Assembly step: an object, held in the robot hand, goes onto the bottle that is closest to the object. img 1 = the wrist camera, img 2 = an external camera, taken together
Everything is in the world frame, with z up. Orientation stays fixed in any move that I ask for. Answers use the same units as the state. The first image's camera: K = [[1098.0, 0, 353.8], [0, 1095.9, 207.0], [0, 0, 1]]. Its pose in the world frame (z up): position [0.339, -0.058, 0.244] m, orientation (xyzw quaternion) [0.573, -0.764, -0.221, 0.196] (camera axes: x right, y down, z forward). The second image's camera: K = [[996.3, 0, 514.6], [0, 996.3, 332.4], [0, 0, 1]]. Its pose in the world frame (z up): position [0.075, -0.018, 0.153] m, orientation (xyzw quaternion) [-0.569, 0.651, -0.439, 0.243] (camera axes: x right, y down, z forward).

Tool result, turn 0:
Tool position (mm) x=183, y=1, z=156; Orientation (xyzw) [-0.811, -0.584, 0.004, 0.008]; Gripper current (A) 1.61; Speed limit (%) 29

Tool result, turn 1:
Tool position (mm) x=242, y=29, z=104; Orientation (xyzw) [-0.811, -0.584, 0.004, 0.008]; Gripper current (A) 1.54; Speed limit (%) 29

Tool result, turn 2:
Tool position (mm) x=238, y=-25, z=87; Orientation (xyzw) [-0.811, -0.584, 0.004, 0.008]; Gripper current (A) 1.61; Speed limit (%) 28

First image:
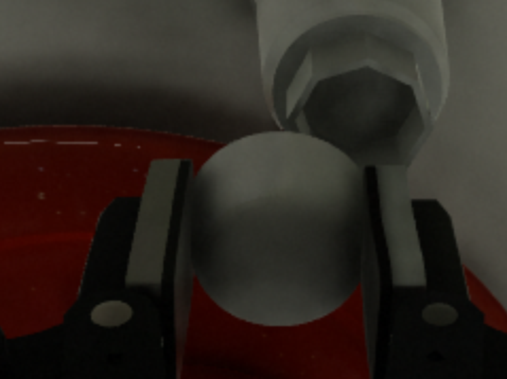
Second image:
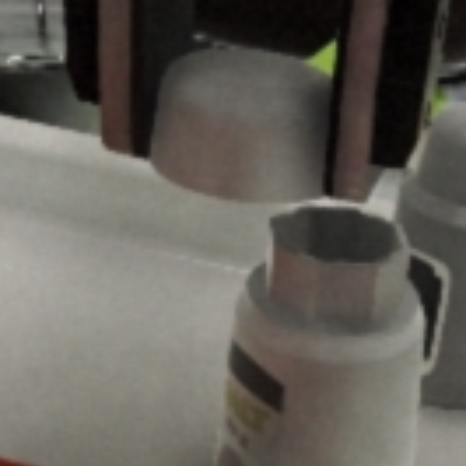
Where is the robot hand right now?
x=238, y=-25, z=87
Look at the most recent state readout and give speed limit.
28%
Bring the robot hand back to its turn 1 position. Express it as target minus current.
x=4, y=54, z=17
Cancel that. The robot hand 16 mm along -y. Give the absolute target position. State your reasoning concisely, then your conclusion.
Now at x=238, y=-25, z=87
Move by x=0, y=-16, z=0
x: 238 + 0 = 238
y: -25 - 16 = -41
z: 87 + 0 = 87
=> x=238, y=-41, z=87
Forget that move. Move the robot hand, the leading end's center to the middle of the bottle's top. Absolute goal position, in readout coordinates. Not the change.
x=243, y=-42, z=73
